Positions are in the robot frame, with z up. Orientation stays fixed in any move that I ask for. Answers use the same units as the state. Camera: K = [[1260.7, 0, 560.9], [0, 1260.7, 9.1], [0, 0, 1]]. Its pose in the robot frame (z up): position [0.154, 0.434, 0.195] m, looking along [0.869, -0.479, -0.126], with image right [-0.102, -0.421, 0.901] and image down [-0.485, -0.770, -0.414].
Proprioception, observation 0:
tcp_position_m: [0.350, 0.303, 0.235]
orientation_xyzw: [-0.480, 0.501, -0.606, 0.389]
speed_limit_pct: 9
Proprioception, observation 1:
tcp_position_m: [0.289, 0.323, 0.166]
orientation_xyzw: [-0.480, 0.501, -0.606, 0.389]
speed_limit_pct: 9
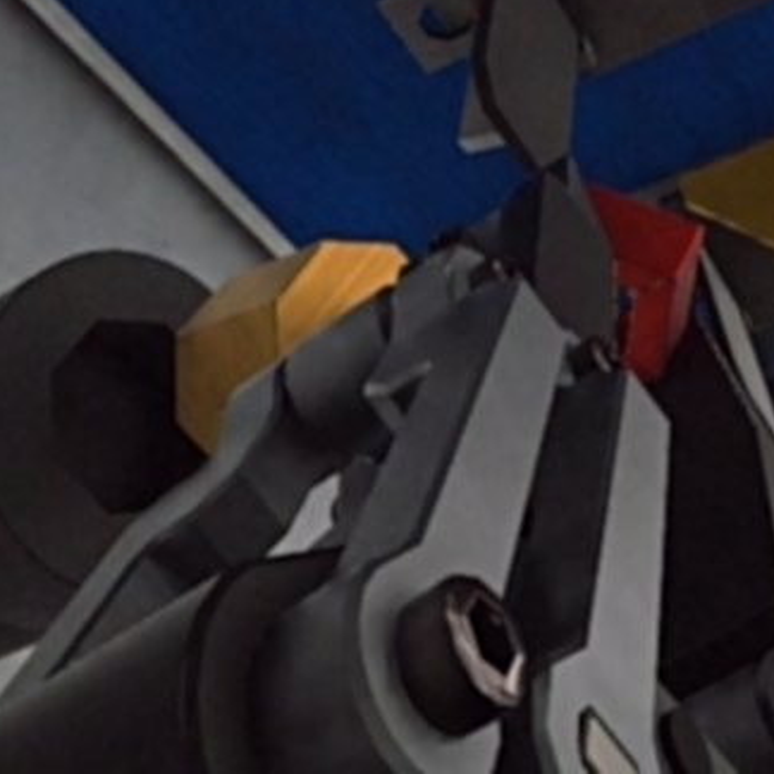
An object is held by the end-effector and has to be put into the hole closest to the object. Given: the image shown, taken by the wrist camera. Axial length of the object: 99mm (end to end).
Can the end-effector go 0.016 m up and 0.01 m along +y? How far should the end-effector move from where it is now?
[0.000, 0.010, 0.016]
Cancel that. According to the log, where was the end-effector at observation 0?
[0.350, 0.303, 0.235]
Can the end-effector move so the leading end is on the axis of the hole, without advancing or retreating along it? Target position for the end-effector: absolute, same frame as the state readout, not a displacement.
[0.287, 0.329, 0.164]
